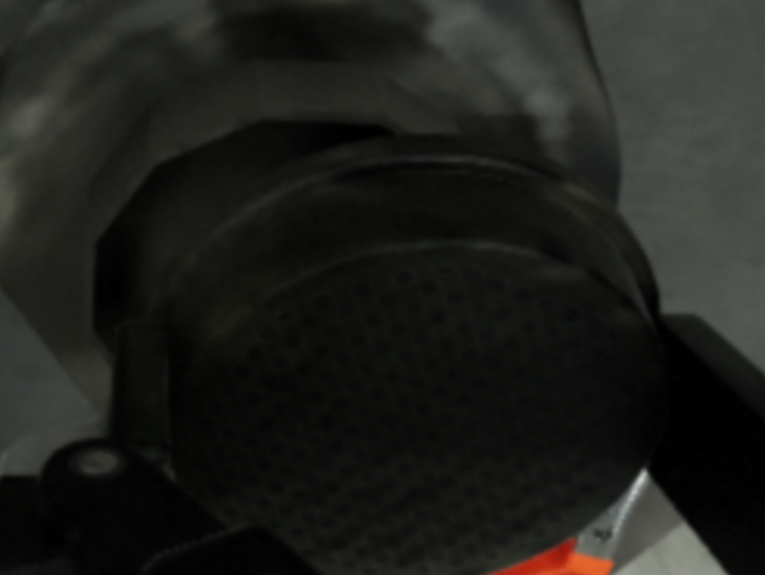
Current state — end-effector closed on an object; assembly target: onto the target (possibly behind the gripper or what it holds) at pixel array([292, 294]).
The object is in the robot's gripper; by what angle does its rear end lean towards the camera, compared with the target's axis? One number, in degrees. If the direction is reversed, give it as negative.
-1
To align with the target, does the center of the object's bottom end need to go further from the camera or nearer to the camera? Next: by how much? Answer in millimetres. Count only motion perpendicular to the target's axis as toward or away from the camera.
10.1 mm nearer
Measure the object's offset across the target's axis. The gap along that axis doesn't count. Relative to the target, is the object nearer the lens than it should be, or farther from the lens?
Farther
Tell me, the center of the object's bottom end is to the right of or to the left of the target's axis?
right
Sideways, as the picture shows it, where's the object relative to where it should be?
Too far right
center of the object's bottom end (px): [392, 347]
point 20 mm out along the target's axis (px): [309, 388]
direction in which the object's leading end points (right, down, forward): [0.00, -0.62, 0.79]
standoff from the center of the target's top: 4.6 mm
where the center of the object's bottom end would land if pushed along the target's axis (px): [386, 327]
